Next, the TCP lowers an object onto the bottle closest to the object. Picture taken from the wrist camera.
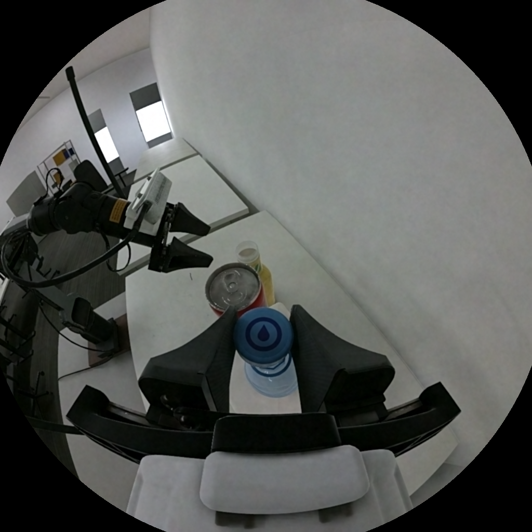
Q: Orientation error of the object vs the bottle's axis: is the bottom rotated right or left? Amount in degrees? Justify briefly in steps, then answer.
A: Bottom at (263, 340)
10 mm back along its center line: (263, 335)
If it were straight, that would be at (260, 335)
The difference has a component of 2.7 px right
At about 1.94 px/mm, that's 2.7 / 1.94 = 1.4 mm
Its tail end leans asin(1.4 / 10) = 8° that way, so its bottom points left
Answer: left, 8°
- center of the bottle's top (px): (268, 353)
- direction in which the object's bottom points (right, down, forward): [-0.04, 0.59, 0.80]
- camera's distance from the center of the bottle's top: 14.2 cm

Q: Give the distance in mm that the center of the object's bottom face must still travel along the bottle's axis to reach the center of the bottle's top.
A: Unclear when looking along the axis: roughly 25 to 40 mm. A look from the side would settle it.
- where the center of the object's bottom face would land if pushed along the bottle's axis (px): (268, 352)
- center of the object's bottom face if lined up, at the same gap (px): (263, 340)
